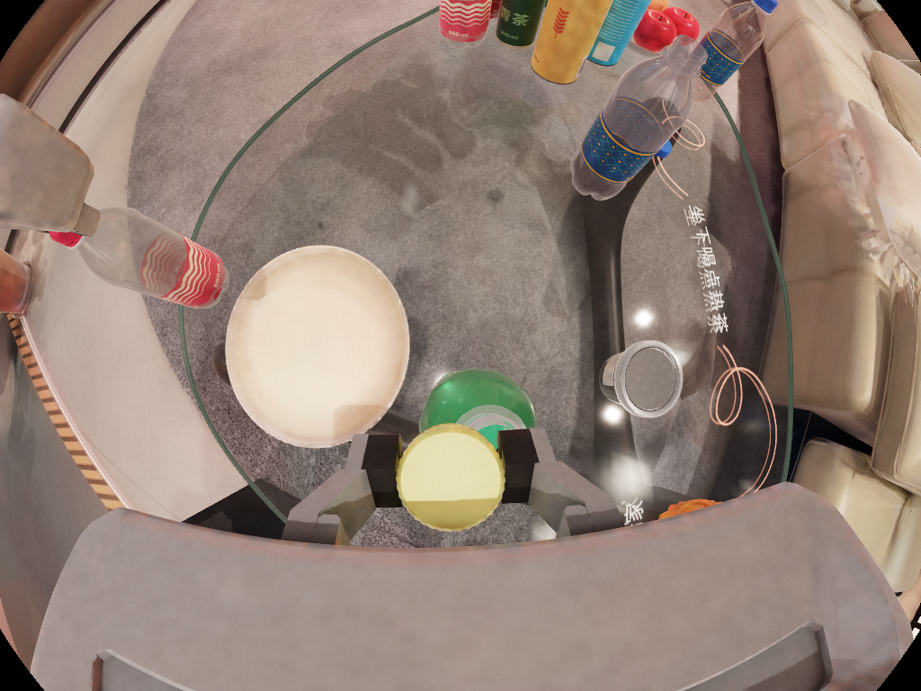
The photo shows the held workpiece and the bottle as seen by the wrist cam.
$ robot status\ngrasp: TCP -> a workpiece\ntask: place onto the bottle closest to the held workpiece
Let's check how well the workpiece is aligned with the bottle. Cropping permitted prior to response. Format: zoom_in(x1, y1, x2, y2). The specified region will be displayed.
zoom_in(330, 300, 630, 600)
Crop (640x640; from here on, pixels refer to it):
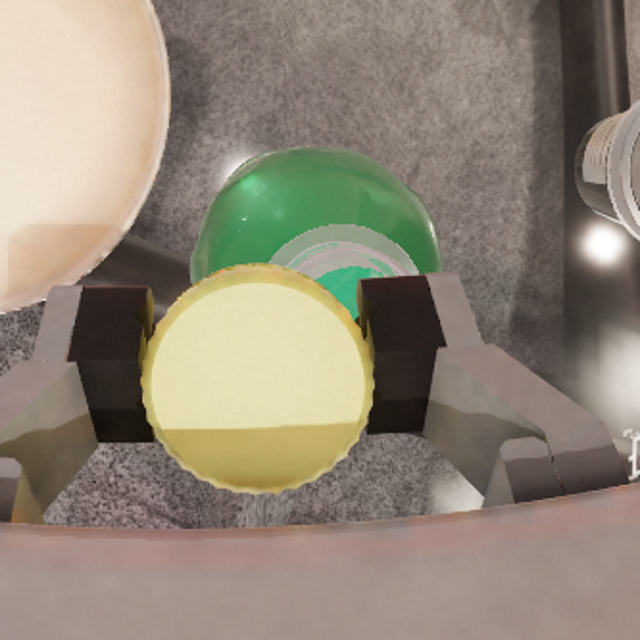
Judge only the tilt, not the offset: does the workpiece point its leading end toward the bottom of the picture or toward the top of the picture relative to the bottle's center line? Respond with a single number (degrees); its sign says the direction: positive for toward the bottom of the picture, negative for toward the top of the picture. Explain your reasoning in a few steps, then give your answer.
Leading end at (257, 364)
10 mm back along its center line: (257, 375)
If it were straight, that would be at (258, 383)
The difference has a component of 7.5 px toward the top of the picture
At about 6.83 px/mm, that's 7.5 / 6.83 = 1.1 mm
Its rear end leans asin(1.1 / 10) = 6° that way, so its leading end points toward the bottom of the picture
Answer: 6
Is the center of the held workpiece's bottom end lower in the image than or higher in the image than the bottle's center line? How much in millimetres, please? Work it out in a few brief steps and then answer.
Leading end at (257, 364), bottle at (352, 329)
Gap along the axis ≈ 14.5 mm
Pushed straight on, it lands at (256, 342)
Its miss has a component of 12.1 px toward the bottom of the picture
Scale that way ≈ 5.7 px/mm
Offset = 12.1 / 5.7 = 2.1 mm
Answer: 2.1 mm lower
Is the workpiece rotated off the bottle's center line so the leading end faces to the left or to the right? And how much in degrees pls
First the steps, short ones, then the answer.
Leading end at (257, 364)
10 mm back along its center line: (257, 375)
If it were straight, that would be at (258, 383)
The difference has a component of 0.9 px to the left
At about 7.28 px/mm, that's 0.9 / 7.28 = 0.1 mm
Its rear end leans asin(0.1 / 10) = 1° that way, so its leading end points to the right
Answer: 1° right
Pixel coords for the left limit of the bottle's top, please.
(276, 330)
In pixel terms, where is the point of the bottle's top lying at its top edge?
(353, 254)
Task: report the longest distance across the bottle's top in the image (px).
150
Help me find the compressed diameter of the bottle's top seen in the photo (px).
142
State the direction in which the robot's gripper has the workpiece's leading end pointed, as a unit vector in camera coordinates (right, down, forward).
[-0.03, 0.18, 0.98]
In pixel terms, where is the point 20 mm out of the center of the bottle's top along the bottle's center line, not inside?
(371, 358)
